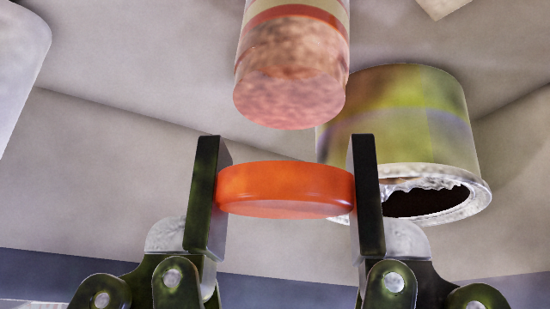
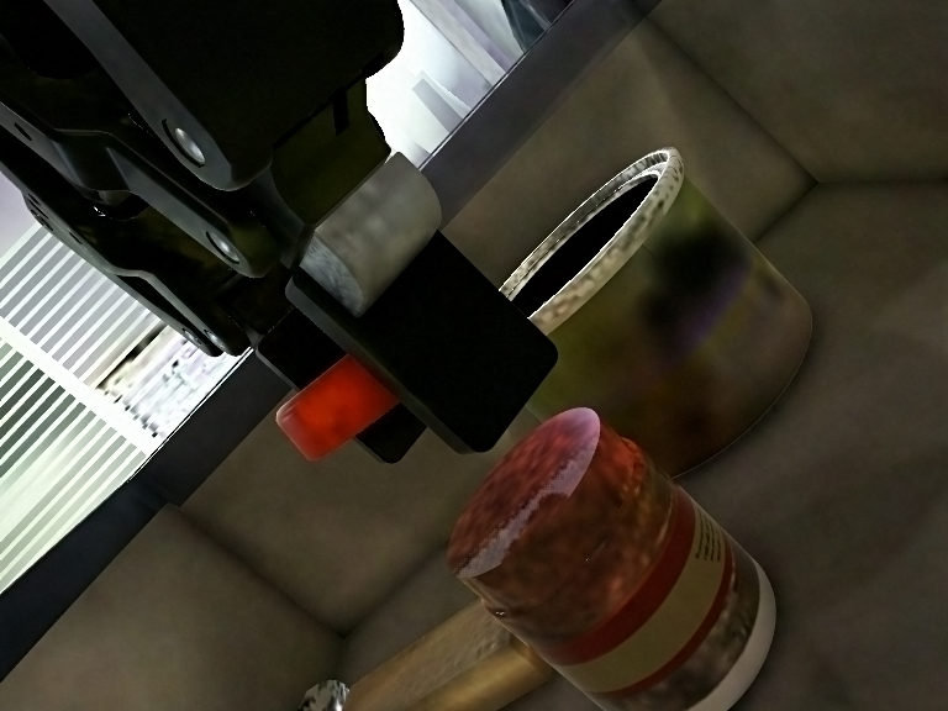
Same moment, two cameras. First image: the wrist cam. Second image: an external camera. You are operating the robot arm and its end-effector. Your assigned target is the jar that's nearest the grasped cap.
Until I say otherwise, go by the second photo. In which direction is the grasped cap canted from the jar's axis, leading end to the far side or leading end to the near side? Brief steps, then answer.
If it were straight, the grasped cap would be seen about 82° from end-on
It's seen about 85° from end-on
Its back end leans 85 - 82 = 3° to the far side, so its leading end points to the near side
=> Near side

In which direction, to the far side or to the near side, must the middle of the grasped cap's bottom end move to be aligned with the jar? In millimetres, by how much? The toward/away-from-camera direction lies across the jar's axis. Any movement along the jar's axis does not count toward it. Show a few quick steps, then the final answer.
The second photo: leading end at (406, 382), jar at (519, 487)
The first photo: leading end at (285, 178), jar at (288, 101)
Let g be the gap along the axis, d the offset away from the second photo's camera, and s the offset downward in the second photo
s ≈ -0.3 mm
In the second photo it looks 27.4 mm out along the axis: 0.93 g + 0.36 d = 27.4
In the first photo it looks 0.3 mm across the axis (right is positive): 0.98 d + 0.22 s = 0.3
Solving: g = 29.3 mm, d = 0.4 mm
=> 0.4 mm to the near side

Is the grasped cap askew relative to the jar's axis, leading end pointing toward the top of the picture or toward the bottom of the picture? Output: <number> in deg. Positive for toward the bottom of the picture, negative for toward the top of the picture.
9
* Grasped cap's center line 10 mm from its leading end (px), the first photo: (284, 209)
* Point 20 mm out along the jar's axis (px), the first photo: (285, 152)
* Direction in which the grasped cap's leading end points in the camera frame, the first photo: [0.03, -0.96, 0.29]
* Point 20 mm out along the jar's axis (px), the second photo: (442, 417)
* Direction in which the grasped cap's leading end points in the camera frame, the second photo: [0.62, 0.78, 0.11]
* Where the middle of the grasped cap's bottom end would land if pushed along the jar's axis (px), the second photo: (520, 485)
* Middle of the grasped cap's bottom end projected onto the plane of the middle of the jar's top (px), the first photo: (289, 102)
